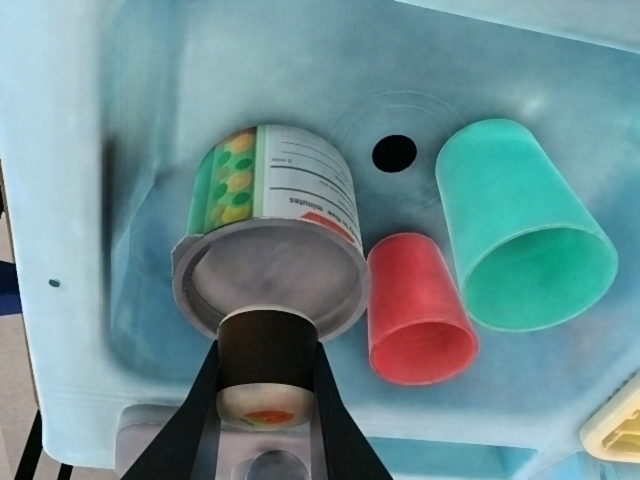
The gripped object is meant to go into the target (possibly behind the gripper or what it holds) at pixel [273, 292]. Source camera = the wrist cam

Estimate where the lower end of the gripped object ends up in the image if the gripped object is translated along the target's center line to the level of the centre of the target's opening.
(268, 301)
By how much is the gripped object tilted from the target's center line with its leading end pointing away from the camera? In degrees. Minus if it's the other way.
-14.9
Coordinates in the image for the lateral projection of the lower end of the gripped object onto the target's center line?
(273, 313)
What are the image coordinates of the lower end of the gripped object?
(268, 322)
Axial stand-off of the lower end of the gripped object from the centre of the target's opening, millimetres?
9.0 mm
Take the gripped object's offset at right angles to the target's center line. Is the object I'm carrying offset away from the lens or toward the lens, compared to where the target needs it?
It's offset away from the lens.
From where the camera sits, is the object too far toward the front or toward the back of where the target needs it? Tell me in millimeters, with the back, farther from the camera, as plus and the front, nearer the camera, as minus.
+4.5 mm
